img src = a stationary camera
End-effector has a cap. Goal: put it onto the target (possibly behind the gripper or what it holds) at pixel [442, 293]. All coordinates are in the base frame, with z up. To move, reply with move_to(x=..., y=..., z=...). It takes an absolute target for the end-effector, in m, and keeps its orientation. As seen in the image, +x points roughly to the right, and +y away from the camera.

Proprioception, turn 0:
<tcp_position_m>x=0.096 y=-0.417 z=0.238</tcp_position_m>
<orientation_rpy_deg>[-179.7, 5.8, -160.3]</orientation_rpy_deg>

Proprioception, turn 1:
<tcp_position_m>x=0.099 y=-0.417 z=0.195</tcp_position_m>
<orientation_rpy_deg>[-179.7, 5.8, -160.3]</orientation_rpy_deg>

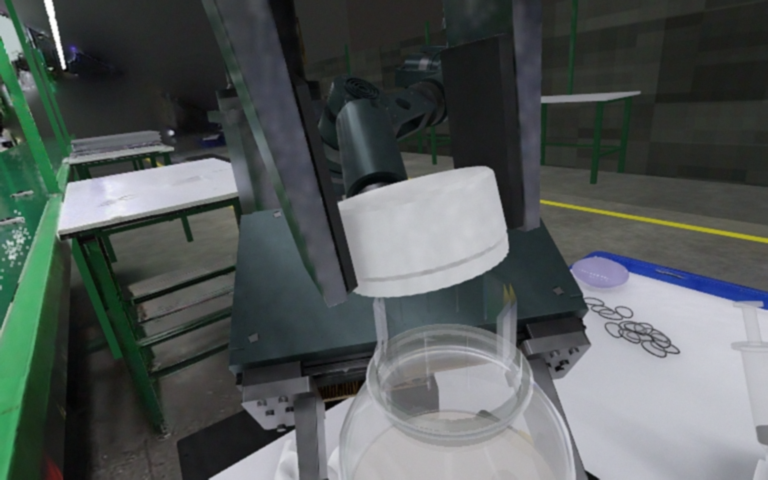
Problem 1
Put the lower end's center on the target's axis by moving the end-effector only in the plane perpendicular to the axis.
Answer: move_to(x=0.102, y=-0.420, z=0.195)
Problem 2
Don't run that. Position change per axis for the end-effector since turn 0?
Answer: x=0.003 y=0.000 z=-0.043
